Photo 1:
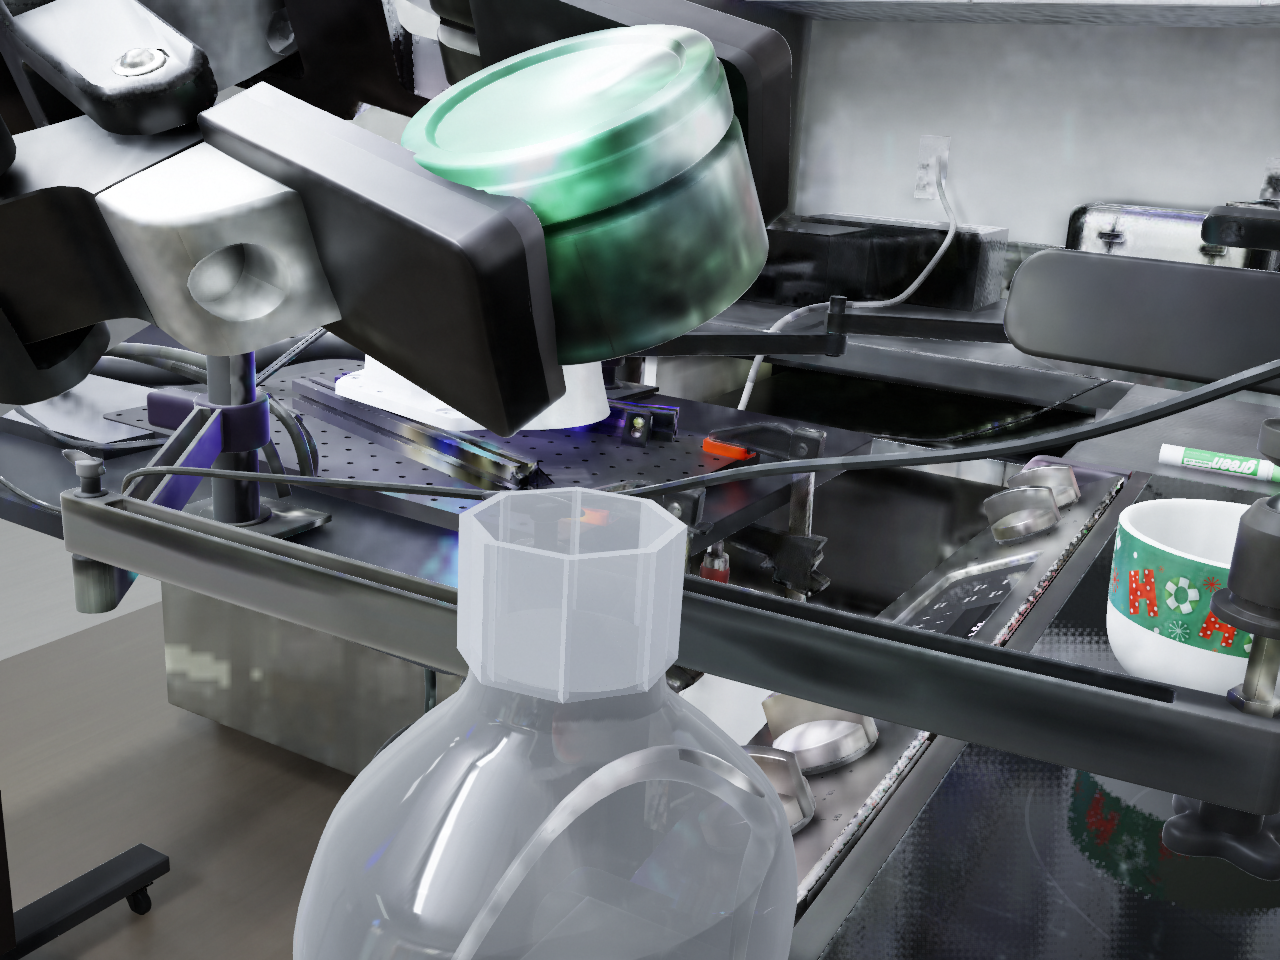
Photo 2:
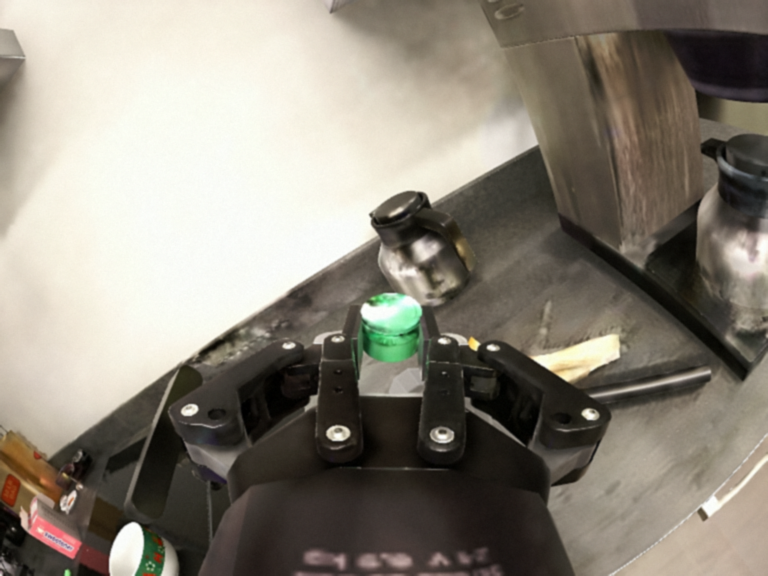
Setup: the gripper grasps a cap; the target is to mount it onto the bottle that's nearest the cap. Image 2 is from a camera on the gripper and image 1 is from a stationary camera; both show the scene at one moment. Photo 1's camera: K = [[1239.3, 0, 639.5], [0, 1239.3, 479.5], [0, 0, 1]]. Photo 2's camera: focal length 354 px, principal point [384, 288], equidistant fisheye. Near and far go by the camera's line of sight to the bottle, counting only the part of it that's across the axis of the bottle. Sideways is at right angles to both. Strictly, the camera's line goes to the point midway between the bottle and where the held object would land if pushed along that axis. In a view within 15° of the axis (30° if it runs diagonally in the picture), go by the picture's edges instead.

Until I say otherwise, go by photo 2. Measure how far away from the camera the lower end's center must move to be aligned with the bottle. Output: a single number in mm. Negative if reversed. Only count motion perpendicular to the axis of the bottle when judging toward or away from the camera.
-6.1
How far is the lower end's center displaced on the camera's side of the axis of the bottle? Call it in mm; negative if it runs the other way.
-6.1
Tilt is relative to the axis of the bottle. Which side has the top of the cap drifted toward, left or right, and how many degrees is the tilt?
Right, 25°
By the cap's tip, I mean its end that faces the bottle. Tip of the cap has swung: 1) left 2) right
1
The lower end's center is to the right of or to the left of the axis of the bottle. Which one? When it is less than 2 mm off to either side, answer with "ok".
right
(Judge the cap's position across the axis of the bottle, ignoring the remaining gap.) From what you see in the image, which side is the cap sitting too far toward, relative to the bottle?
The right
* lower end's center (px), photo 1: [617, 280]
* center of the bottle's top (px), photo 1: [573, 519]
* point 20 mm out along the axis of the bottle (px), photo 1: [580, 342]
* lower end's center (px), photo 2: [390, 341]
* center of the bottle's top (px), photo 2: [408, 385]
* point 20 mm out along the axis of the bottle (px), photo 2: [392, 363]
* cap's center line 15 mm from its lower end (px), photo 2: [390, 318]
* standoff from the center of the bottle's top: 27.8 mm
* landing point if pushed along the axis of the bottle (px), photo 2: [413, 372]
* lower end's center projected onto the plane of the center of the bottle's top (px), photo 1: [604, 545]
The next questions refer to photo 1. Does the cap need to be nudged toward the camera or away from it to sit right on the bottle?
Away from it
